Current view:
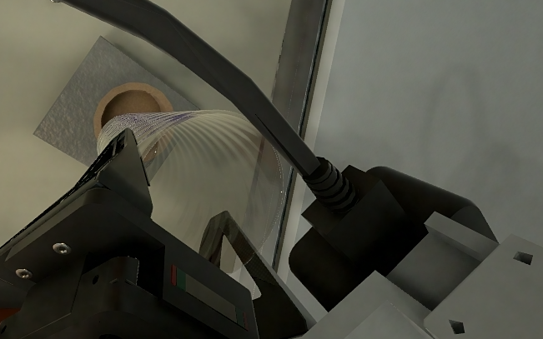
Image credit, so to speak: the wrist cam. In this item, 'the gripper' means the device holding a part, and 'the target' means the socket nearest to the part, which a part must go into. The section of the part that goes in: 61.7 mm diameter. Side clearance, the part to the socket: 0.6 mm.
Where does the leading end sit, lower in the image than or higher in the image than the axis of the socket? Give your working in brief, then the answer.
Leading end at (128, 144), socket at (135, 123)
Gap along the axis ≈ 7.0 mm
Pushed straight in, it lands at (127, 143)
Its miss has a component of 19.0 px toward the bottom of the picture
Scale that way ≈ 1.05 px/mm
Offset = 19.0 / 1.05 = 18.1 mm
So: lower

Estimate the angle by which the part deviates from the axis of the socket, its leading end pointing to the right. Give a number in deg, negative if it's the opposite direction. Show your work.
Leading end at (128, 144)
50 mm back along its center line: (145, 156)
If it were straight, that would be at (136, 159)
The difference has a component of 9.6 px to the right
At about 1.31 px/mm, that's 9.6 / 1.31 = 7.3 mm
Its back end leans asin(7.3 / 50) = 8° that way, so its leading end points to the left
So: -8

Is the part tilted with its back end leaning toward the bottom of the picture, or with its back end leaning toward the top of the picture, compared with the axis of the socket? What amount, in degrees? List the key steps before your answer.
Leading end at (128, 144)
50 mm back along its center line: (145, 156)
If it were straight, that would be at (136, 159)
The difference has a component of 2.7 px toward the top of the picture
At about 1.28 px/mm, that's 2.7 / 1.28 = 2.1 mm
Its back end leans asin(2.1 / 50) = 2° that way, so its leading end points toward the bottom of the picture
So: up, 2°

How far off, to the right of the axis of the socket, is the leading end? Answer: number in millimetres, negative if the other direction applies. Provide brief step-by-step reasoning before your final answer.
Leading end at (128, 144), socket at (135, 123)
Gap along the axis ≈ 7.0 mm
Pushed straight in, it lands at (127, 143)
Its miss has a component of 8.5 px to the left
Scale that way ≈ 1.07 px/mm
Offset = 8.5 / 1.07 = 7.9 mm
So: -7.9
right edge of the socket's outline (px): (168, 122)
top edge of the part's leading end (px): (127, 113)
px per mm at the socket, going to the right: 1.1
